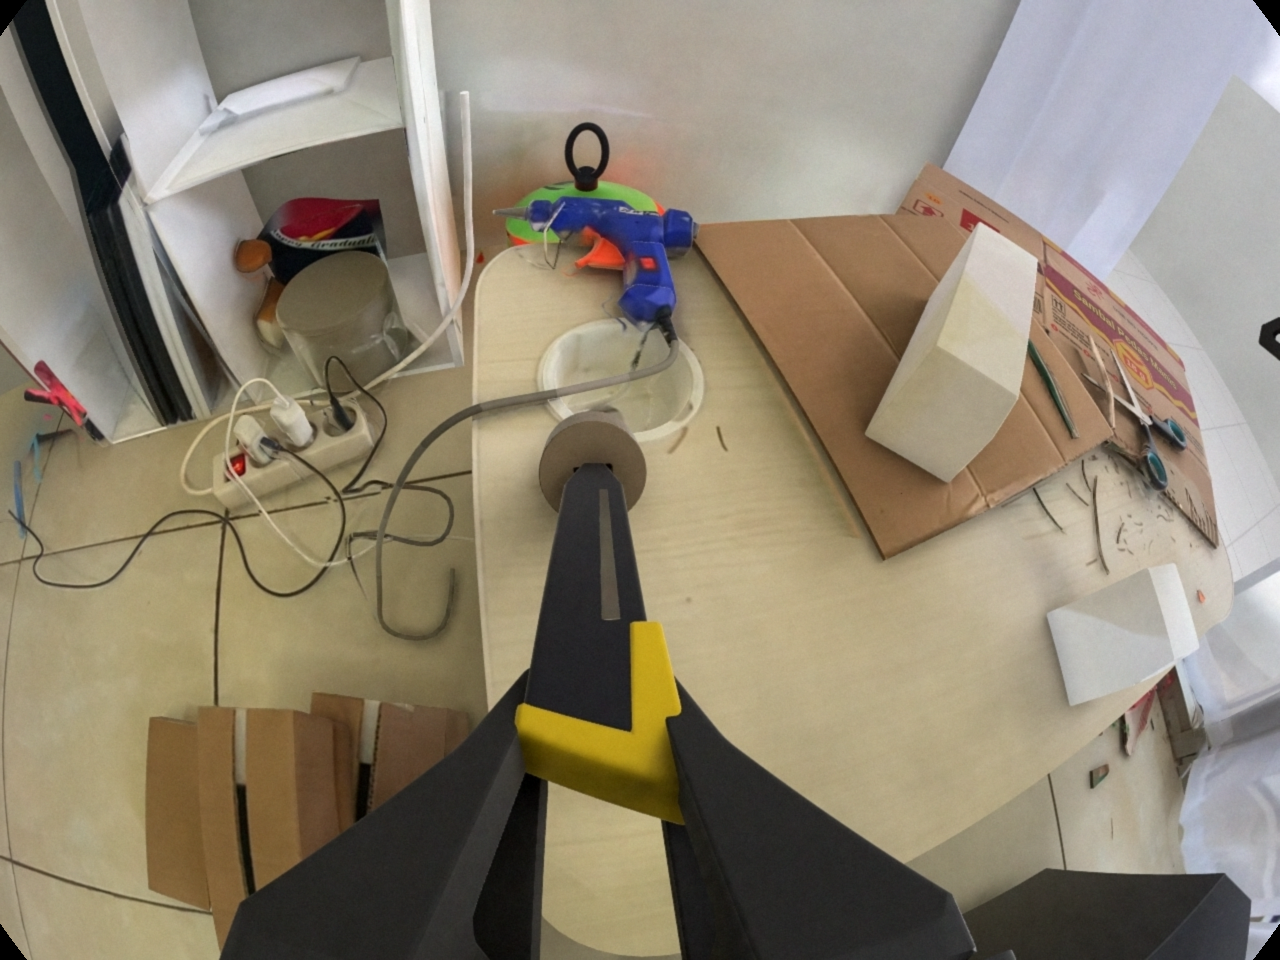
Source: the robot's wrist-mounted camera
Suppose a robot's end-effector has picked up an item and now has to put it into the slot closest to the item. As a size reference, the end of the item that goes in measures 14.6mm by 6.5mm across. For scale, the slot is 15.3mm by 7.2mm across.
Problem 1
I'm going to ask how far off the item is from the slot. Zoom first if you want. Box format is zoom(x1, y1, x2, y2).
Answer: zoom(540, 410, 650, 520)
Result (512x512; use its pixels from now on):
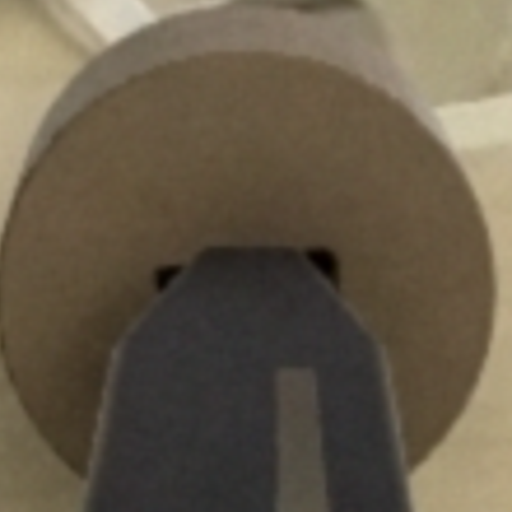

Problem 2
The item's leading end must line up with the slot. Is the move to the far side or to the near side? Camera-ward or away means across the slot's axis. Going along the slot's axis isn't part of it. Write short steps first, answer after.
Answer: Leading end at [250, 261], slot at [245, 301]
Gap along the axis ≈ 1.4 mm
Pushed straight in, it lands at [250, 256]
Its miss has a component of 44.1 px to the near side
Scale that way ≈ 12.3 px/mm
Offset = 44.1 / 12.3 = 3.6 mm
Answer: Far side

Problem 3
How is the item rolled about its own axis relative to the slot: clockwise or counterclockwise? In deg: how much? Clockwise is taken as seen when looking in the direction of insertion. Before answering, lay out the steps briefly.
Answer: Across its leading end, its midline runs from [194, 261] to [306, 261]
Matched to the slot, that would run from [195, 267] to [306, 255]
So it's rolled about 7° clockwise
Answer: 7 deg clockwise

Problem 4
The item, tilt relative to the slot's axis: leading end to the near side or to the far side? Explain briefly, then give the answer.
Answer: Leading end at [250, 261]
30 mm back along its center line: [249, 419]
If it were straight, that would be at [260, 376]
The difference has a component of 42.8 px to the far side
At about 14.32 px/mm, that's 42.8 / 14.32 = 3.0 mm
Its rear end leans asin(3.0 / 30) = 6° that way, so its leading end points to the near side
Answer: Near side

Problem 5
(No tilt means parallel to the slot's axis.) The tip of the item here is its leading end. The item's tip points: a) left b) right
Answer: b

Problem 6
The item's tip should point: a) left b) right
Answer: a
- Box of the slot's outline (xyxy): [143, 245, 347, 356]
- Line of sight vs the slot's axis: 16 deg
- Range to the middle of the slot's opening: 19.7 cm
